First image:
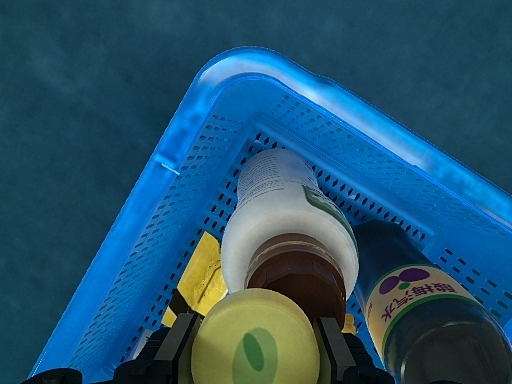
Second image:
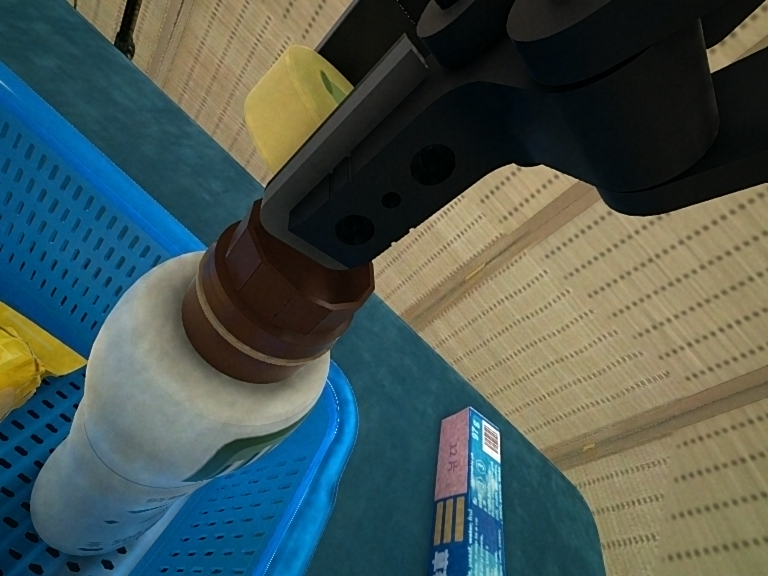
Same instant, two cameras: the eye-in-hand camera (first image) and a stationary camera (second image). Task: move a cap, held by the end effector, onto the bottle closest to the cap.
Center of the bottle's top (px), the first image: (298, 313)
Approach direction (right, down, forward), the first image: [0.01, -0.22, 0.98]
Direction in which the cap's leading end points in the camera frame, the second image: [-0.76, 0.49, 0.42]
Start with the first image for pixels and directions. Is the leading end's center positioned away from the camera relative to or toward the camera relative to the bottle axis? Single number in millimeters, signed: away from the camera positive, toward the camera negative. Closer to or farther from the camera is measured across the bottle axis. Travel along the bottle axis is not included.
6
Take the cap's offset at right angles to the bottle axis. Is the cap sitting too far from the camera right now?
Yes
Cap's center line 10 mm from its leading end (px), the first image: (255, 357)
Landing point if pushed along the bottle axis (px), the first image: (256, 330)
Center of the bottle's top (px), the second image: (318, 248)
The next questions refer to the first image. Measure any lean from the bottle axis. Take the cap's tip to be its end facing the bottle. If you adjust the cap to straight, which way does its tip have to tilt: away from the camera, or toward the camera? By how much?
Toward the camera, 11 degrees
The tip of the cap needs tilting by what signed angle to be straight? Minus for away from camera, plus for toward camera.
+11°
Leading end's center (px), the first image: (256, 345)
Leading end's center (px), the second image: (315, 168)
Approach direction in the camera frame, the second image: [-0.63, 0.55, 0.55]
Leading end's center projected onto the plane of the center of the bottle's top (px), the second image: (295, 195)
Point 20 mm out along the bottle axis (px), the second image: (371, 188)
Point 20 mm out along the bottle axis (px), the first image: (304, 345)
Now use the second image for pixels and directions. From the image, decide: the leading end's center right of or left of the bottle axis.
Left
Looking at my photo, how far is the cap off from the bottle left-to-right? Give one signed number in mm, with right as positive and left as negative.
-12 mm
